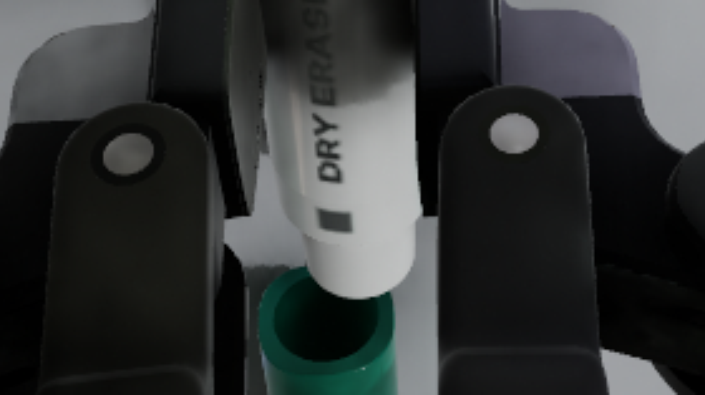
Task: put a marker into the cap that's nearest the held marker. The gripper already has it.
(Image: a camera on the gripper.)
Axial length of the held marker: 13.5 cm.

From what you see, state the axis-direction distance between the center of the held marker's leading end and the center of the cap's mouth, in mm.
23.4 mm

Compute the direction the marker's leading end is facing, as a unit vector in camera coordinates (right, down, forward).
[-0.03, 0.73, 0.68]

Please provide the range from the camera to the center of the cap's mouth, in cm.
22.6 cm

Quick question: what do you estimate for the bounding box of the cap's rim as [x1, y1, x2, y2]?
[272, 272, 378, 362]

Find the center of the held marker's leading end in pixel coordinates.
[360, 257]

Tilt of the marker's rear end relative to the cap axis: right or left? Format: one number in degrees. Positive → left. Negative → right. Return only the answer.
0

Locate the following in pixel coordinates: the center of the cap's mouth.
[326, 316]

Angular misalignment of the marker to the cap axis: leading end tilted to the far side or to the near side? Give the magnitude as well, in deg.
0°

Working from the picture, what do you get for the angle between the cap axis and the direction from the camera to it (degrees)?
34°

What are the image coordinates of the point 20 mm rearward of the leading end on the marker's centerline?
[352, 151]

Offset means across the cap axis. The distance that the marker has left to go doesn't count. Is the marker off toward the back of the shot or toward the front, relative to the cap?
Toward the front

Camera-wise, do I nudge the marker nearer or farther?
farther

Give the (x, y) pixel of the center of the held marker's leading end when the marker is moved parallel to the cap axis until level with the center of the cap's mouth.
[368, 363]

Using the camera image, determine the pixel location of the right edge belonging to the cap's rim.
[379, 309]

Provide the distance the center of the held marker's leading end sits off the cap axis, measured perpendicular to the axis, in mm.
9.6 mm
